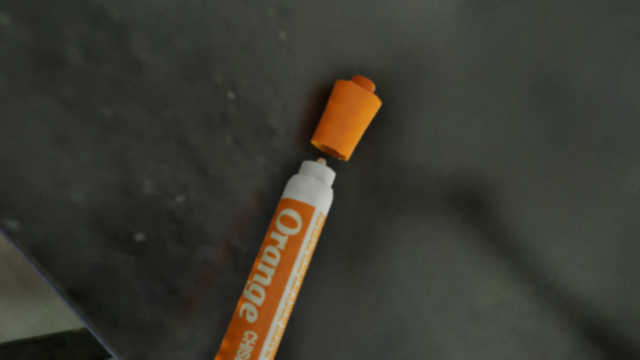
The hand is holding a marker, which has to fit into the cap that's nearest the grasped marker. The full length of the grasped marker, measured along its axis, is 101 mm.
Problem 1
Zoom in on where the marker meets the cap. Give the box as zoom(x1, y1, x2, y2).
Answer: zoom(230, 100, 420, 290)
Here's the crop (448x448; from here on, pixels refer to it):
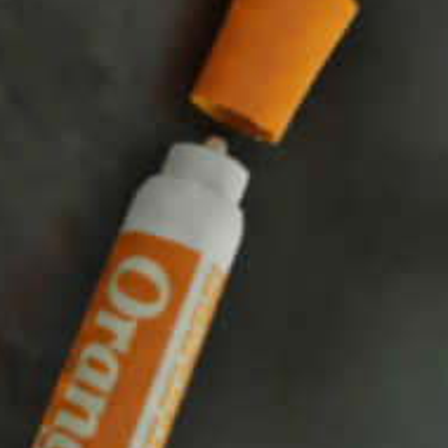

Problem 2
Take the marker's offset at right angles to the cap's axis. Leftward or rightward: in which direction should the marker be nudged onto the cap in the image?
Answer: Rightward

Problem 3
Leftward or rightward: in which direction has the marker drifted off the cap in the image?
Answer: Leftward

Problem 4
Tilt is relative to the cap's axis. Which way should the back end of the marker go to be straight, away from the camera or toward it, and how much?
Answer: Away from the camera, 12 degrees.

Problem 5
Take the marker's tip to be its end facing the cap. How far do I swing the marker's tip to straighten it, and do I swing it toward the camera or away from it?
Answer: 12°, toward the camera

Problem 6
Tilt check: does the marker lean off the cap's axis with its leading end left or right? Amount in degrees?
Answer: 5° left

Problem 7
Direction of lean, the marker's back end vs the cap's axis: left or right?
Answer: right

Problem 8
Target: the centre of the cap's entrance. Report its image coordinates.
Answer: (234, 119)

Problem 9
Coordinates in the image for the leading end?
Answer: (218, 138)

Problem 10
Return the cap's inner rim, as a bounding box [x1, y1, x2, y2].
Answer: [194, 98, 274, 140]

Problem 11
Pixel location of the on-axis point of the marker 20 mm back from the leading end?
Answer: (172, 258)

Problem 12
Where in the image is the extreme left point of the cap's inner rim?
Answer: (194, 99)

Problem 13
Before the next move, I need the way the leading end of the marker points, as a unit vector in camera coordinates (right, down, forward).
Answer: [0.34, -0.89, 0.31]

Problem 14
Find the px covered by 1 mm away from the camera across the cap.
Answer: 1.1

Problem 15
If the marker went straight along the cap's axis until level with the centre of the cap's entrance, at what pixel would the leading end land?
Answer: (230, 116)
